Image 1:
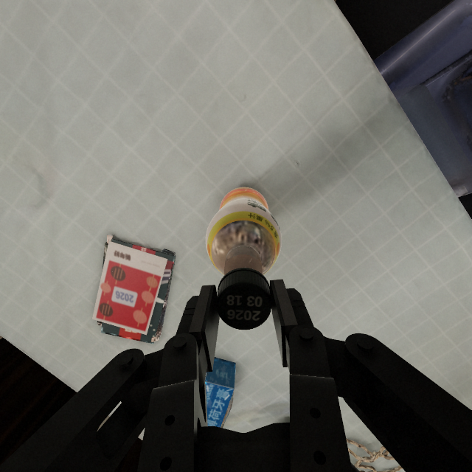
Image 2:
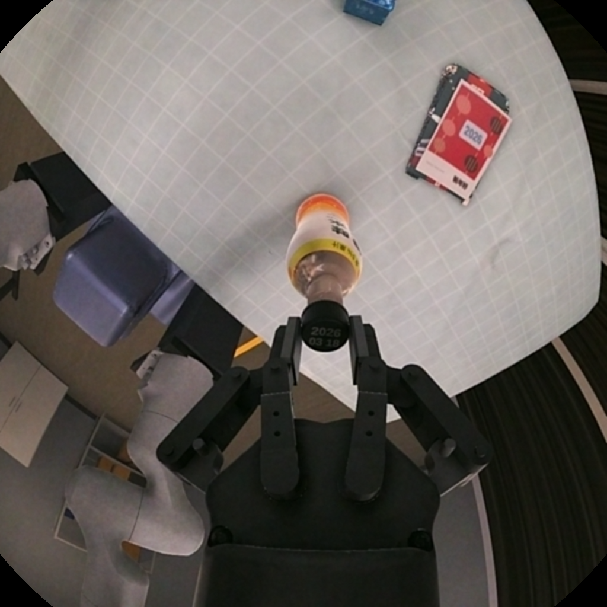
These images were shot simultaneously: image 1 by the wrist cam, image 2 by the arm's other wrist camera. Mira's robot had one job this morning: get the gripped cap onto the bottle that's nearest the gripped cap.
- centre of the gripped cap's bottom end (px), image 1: (243, 291)
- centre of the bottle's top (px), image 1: (243, 272)
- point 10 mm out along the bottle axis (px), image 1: (243, 279)
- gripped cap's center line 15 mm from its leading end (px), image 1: (244, 306)
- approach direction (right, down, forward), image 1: [0.03, -0.30, 0.95]
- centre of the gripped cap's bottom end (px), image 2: (325, 318)
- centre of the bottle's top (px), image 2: (325, 305)
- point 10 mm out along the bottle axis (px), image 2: (325, 314)
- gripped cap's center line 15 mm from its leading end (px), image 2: (325, 335)
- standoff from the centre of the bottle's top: 18.5 mm
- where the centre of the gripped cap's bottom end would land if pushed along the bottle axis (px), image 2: (324, 301)
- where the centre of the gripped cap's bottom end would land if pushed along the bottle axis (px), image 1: (243, 276)
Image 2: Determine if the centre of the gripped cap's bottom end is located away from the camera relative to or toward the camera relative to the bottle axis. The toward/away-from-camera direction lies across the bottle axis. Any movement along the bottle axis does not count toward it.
toward
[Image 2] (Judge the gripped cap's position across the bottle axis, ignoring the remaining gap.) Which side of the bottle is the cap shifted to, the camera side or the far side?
The camera side, 3.2 mm.
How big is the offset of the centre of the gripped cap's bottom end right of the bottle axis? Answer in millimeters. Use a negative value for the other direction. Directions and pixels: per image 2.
-0.2
